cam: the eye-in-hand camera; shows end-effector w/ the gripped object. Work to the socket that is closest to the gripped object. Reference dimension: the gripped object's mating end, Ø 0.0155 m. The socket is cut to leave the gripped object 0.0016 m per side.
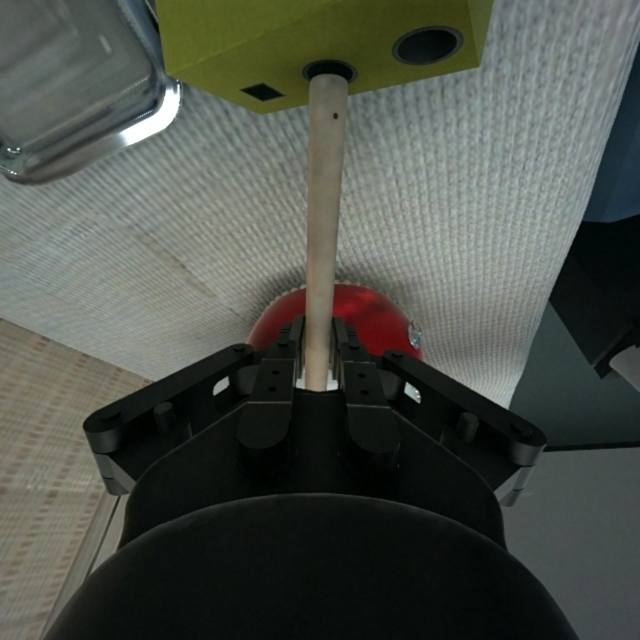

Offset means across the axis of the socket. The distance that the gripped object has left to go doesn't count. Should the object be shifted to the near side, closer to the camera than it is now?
No
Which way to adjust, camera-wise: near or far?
Far.
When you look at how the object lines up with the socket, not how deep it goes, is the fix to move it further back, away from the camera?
Yes
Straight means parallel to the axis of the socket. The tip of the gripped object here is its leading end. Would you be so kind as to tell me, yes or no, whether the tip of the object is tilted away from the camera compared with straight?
No
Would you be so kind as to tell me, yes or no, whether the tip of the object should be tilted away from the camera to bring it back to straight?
Yes
